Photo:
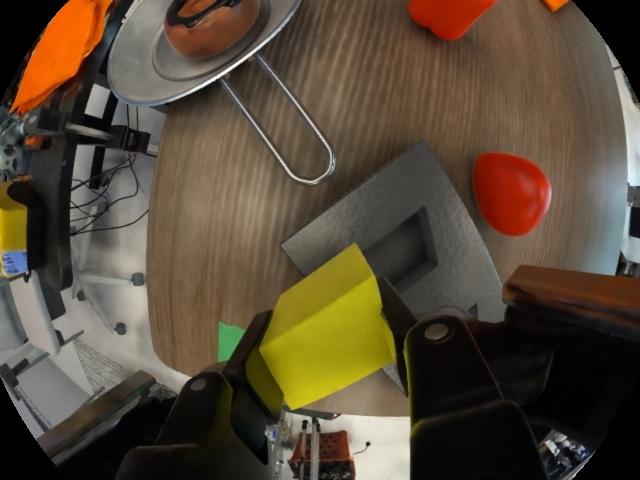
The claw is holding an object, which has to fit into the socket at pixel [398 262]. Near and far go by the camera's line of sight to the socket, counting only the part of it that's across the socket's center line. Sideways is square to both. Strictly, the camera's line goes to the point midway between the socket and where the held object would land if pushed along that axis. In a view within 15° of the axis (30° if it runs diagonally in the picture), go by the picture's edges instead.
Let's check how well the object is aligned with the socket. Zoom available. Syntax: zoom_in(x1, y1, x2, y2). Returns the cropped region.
zoom_in(160, 130, 500, 470)
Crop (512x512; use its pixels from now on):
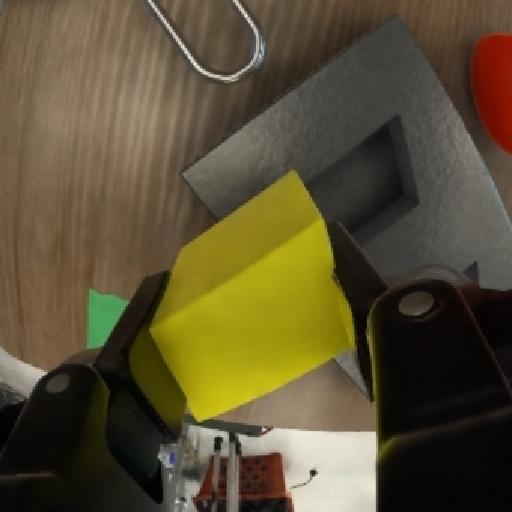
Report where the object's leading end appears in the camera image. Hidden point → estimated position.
(251, 254)
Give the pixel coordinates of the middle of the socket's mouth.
(359, 198)
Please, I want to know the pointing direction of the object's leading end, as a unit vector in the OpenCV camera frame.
[0.03, -0.19, 0.98]
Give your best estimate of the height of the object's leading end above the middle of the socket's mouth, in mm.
9.0 mm
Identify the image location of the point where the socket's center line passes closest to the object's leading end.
(368, 206)
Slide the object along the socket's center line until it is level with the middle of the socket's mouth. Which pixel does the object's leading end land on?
(251, 243)
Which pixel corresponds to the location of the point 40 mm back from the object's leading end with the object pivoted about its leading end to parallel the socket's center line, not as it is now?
(250, 339)
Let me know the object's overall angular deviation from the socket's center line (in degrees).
1°
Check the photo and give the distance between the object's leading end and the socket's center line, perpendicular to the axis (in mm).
36.0 mm
